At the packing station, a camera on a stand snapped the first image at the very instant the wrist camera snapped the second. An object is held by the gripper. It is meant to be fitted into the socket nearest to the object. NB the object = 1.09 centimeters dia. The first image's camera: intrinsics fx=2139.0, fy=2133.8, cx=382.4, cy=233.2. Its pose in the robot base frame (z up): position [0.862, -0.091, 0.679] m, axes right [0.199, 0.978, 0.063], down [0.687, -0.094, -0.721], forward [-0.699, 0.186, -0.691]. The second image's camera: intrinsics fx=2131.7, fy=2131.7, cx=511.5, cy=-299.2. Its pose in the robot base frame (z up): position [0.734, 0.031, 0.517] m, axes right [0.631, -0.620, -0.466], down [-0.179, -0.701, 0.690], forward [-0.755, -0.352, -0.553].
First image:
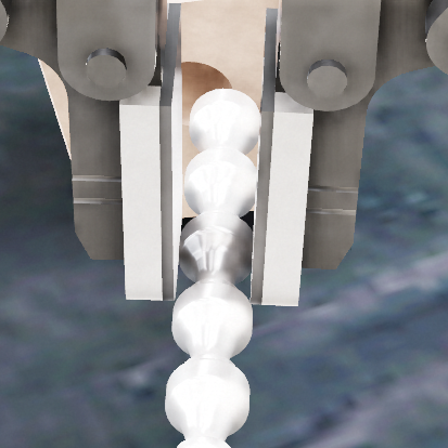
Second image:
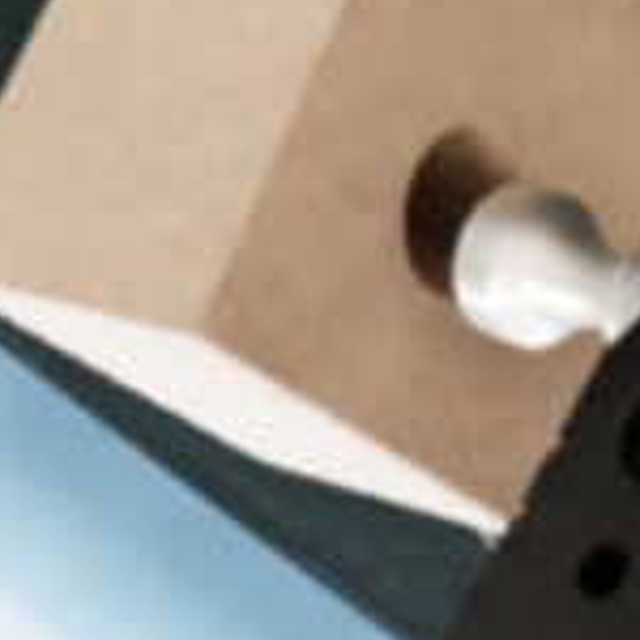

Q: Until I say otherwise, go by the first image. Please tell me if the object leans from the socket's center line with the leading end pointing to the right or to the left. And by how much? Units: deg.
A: Left, 1°
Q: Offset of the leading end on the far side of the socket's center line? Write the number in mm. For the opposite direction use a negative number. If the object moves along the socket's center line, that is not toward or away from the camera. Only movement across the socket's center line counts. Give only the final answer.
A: -7
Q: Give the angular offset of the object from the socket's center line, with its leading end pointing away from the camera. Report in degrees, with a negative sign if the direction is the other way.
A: 7
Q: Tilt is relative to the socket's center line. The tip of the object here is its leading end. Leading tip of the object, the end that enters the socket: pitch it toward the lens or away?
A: Toward the lens
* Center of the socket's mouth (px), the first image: (191, 94)
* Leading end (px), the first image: (225, 116)
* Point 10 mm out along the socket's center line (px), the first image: (187, 134)
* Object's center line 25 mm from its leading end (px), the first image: (219, 210)
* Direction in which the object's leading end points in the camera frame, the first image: [-0.02, -0.60, 0.80]
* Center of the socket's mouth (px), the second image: (464, 211)
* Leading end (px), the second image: (508, 257)
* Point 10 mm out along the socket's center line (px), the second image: (559, 227)
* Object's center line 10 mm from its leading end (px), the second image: (605, 290)
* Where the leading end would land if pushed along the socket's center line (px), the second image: (383, 233)
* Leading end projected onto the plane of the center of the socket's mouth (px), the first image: (229, 64)
